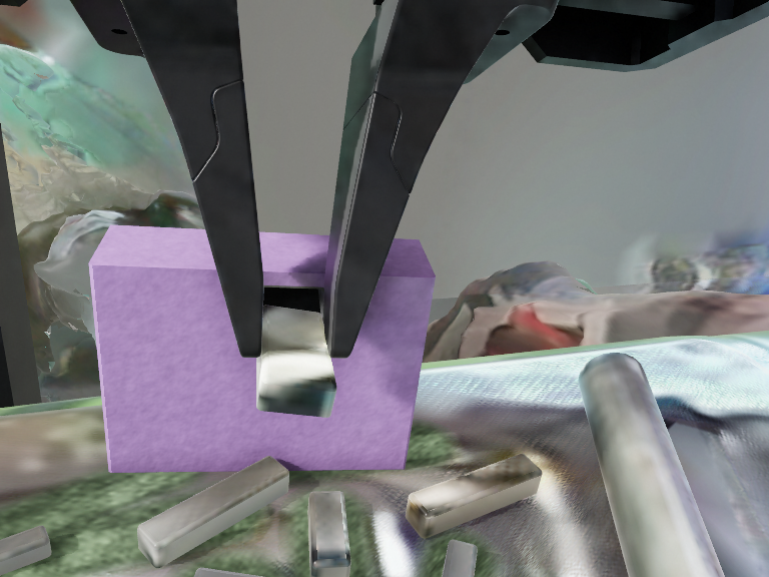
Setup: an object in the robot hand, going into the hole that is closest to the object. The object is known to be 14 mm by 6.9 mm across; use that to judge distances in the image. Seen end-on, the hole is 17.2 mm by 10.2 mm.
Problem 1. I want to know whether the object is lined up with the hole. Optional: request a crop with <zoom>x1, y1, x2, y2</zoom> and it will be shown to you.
<zoom>140, 270, 370, 500</zoom>
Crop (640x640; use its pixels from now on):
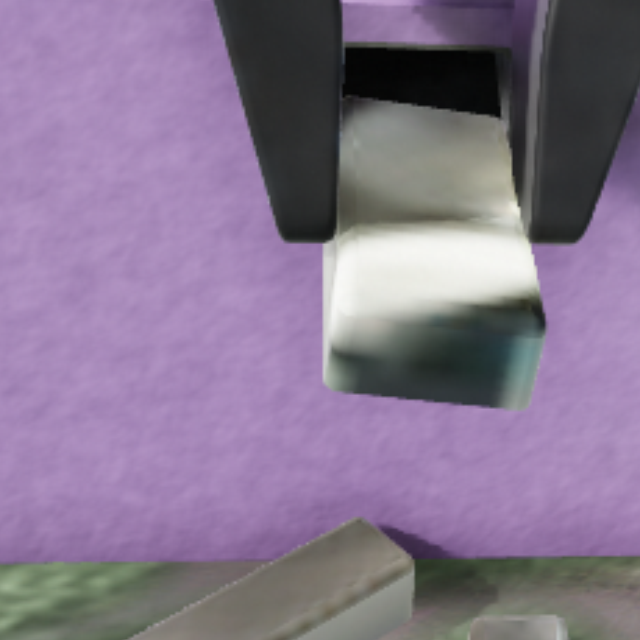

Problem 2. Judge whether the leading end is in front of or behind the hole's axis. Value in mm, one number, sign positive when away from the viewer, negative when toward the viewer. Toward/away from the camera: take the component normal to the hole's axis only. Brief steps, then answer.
Leading end at [415, 139], hole at [410, 101]
Gap along the axis ≈ 9.2 mm
Pushed straight in, it lands at [413, 85]
Its miss has a component of 15.0 px toward the viewer
Scale that way ≈ 10.2 px/mm
Offset = 15.0 / 10.2 = 1.5 mm
Answer: -1.5

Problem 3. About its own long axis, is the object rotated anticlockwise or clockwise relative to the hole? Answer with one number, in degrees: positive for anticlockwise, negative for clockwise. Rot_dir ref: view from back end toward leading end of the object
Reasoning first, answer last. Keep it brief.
Across its leading end, its midline runs from [329, 127] to [499, 151]
Matched to the hole, that would run from [328, 138] to [500, 140]
So it's rolled about 8° clockwise
Answer: -8

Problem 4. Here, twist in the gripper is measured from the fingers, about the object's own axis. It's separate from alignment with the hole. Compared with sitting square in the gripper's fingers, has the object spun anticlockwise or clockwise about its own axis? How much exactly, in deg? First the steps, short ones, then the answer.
Across its leading end, its midline runs from [329, 127] to [499, 151]
Square in the fingers, that would run from [328, 137] to [500, 141]
So it's rolled about 7° clockwise
Answer: 7° clockwise

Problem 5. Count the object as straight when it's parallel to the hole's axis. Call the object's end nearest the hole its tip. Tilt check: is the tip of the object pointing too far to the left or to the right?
left

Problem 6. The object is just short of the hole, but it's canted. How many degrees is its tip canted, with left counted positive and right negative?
+2°

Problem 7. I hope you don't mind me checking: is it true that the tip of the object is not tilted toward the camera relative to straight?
Yes

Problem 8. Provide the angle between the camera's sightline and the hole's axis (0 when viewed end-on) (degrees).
29

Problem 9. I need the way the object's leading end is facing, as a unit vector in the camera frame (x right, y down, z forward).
[-0.17, -0.39, 0.91]

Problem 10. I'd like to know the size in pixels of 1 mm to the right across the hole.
11.7

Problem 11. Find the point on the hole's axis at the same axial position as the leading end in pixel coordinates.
[411, 155]

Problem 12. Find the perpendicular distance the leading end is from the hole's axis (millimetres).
1.5
